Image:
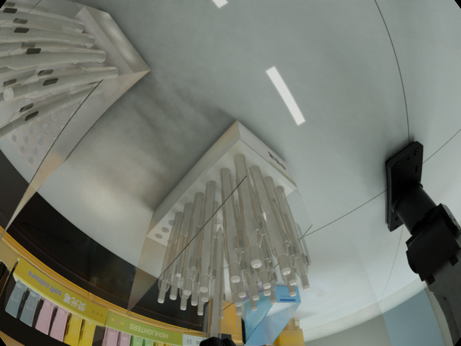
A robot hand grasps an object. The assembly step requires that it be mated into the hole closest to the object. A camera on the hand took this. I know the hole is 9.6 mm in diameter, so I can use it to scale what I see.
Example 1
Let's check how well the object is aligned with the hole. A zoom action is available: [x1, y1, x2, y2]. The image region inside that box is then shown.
[170, 190, 270, 290]
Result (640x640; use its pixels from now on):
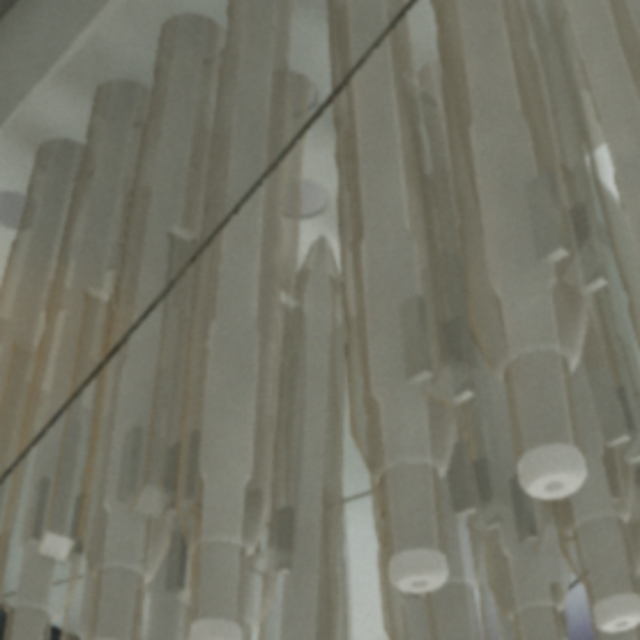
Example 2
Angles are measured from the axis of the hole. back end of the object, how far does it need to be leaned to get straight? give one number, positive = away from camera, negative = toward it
+7°
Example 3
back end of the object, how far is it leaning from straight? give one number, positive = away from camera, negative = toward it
-7°
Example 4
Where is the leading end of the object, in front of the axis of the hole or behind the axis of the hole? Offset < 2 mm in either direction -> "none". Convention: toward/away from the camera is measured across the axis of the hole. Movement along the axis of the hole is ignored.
In front
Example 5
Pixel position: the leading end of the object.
[322, 235]
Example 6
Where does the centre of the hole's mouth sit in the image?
[298, 199]
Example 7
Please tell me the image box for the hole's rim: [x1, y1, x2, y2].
[269, 180, 326, 217]
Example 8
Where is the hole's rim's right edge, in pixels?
[327, 200]
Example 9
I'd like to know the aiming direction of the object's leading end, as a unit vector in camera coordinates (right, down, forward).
[0.01, -0.47, 0.88]
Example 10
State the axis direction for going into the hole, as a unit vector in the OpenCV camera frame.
[-0.02, -0.58, 0.81]
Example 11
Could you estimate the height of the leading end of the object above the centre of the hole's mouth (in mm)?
11.0
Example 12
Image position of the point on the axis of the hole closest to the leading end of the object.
[296, 252]
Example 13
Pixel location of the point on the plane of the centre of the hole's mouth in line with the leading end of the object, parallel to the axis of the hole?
[322, 183]
